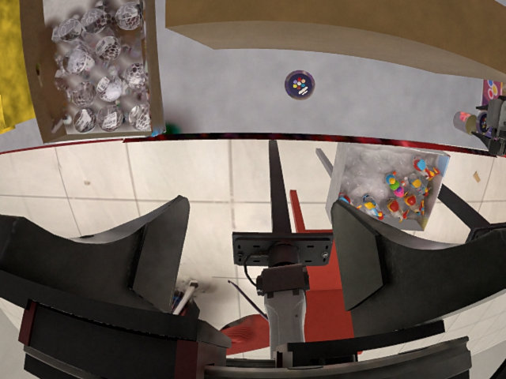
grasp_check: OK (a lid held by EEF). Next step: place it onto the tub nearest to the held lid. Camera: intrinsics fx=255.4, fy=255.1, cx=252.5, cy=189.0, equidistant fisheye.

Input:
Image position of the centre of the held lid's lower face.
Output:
[482, 122]
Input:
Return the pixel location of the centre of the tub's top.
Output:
[472, 125]
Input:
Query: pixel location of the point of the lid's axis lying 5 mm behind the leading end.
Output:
[484, 123]
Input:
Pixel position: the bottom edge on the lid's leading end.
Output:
[480, 134]
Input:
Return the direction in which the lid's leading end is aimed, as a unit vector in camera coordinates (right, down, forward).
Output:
[-0.03, -0.36, 0.93]
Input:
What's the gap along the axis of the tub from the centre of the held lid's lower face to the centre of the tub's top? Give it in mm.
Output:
Unclear from this far: about 0 to 56 mm. A closer look would help.
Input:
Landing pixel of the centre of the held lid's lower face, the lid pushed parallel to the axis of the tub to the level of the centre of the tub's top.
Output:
[473, 119]
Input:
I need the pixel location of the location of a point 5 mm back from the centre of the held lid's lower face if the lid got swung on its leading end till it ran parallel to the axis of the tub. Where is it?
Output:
[484, 123]
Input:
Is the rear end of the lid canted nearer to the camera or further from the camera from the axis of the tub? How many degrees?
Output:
4° further
